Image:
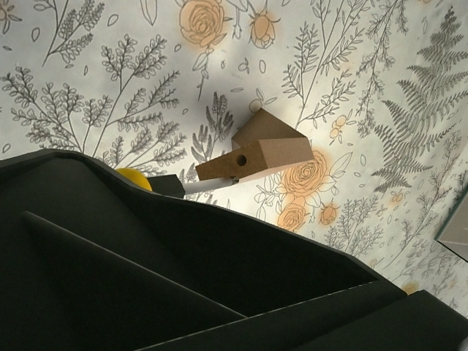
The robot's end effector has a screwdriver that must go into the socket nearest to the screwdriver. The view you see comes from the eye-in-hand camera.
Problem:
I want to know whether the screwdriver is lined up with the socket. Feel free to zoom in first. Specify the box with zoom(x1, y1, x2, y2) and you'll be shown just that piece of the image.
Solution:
zoom(180, 150, 280, 250)
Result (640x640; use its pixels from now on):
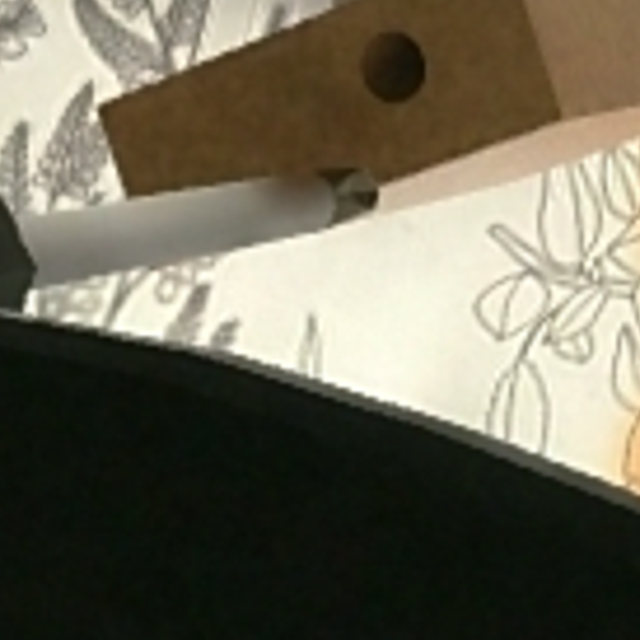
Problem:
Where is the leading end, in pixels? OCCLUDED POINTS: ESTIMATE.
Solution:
(373, 190)
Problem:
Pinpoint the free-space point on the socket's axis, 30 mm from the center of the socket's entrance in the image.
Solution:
(140, 103)
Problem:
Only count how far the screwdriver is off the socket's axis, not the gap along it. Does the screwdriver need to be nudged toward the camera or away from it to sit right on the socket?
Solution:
Toward it
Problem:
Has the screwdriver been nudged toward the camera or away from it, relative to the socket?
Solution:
Away from it
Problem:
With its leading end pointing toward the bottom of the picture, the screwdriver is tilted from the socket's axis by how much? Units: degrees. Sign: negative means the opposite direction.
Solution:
1
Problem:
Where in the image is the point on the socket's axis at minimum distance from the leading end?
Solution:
(369, 70)
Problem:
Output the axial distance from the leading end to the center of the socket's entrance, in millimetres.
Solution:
3.2 mm
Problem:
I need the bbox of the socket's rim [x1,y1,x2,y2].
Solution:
[361, 30, 425, 103]
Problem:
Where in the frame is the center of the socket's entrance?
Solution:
(393, 67)
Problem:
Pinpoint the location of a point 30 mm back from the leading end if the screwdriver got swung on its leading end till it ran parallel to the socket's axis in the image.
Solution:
(113, 250)
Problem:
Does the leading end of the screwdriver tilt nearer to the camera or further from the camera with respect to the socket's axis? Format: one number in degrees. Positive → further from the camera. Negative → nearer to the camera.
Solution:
1
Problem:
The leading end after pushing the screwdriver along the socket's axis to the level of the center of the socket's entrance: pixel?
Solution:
(397, 185)
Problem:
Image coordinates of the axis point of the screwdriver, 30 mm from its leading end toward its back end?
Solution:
(116, 236)
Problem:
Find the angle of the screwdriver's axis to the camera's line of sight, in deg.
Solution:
29 degrees
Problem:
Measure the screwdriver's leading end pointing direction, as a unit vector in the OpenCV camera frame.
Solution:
[0.49, -0.08, 0.87]
